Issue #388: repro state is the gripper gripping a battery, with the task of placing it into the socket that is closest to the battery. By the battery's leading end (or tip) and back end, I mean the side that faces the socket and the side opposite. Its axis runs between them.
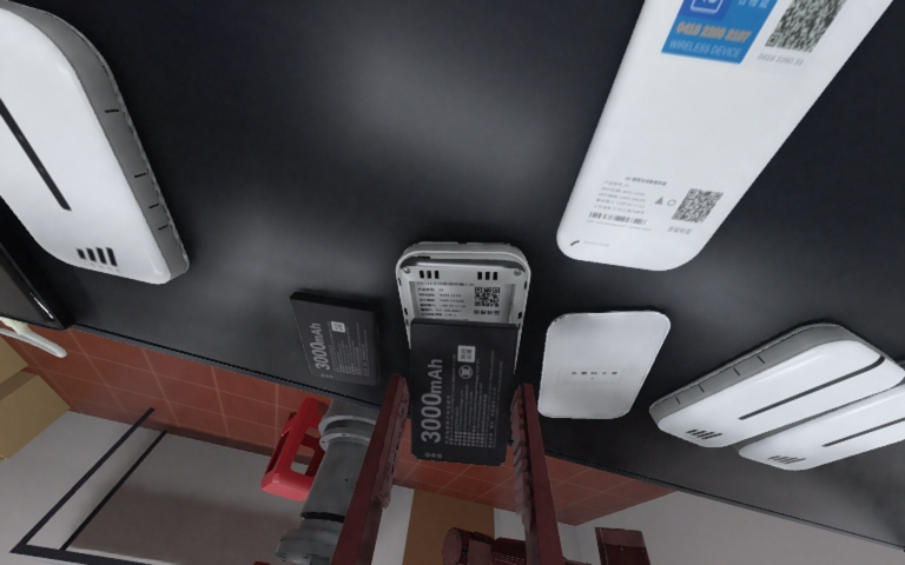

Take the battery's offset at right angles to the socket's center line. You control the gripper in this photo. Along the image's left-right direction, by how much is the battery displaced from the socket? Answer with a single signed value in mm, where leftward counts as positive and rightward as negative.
-1.1 mm
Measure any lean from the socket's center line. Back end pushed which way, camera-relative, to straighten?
Away from the camera.
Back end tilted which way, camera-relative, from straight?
Toward the camera.
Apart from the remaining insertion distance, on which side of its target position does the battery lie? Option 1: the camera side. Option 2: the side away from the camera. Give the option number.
2
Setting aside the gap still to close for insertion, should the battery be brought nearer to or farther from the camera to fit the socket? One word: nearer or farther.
nearer
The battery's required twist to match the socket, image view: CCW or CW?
CCW
